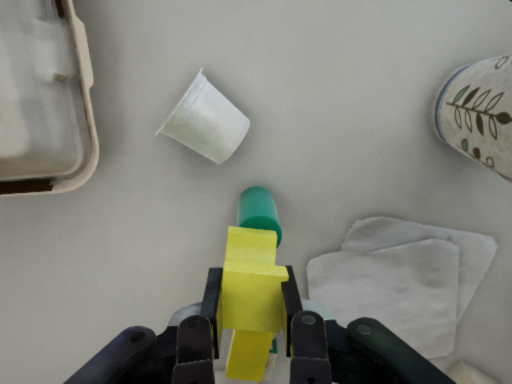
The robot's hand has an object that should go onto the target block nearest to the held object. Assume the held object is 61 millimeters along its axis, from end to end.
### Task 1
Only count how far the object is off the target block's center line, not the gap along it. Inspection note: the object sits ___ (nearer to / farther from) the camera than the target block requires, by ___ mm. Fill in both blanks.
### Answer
Farther from, 8 mm
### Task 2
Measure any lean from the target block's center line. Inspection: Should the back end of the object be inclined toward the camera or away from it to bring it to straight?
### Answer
The back end should be inclined 5° away from the camera.
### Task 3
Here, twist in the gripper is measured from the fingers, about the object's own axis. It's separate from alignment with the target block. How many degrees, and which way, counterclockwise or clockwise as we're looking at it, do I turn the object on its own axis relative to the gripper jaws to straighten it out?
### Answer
8 degrees counterclockwise
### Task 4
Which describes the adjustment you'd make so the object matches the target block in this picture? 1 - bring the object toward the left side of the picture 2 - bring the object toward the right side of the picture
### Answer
2
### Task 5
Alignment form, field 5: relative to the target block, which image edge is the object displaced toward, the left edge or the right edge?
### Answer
Left edge
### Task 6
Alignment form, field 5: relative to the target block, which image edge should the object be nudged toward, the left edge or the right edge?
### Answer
Right edge
